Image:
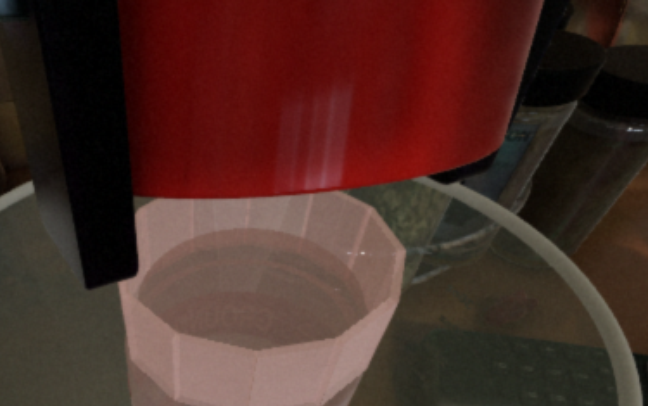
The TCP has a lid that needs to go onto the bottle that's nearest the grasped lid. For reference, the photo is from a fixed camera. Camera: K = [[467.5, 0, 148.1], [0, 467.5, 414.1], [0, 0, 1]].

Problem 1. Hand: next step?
Swing the lid's back end 7° right and 18° closer to the camera, pivoting on its lower end. Then slide it straight on.
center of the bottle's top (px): (254, 248)
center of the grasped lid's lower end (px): (270, 152)
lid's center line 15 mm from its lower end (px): (275, 13)
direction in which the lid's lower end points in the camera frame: [0.11, 0.80, 0.60]
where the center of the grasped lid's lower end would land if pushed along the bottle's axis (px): (256, 247)
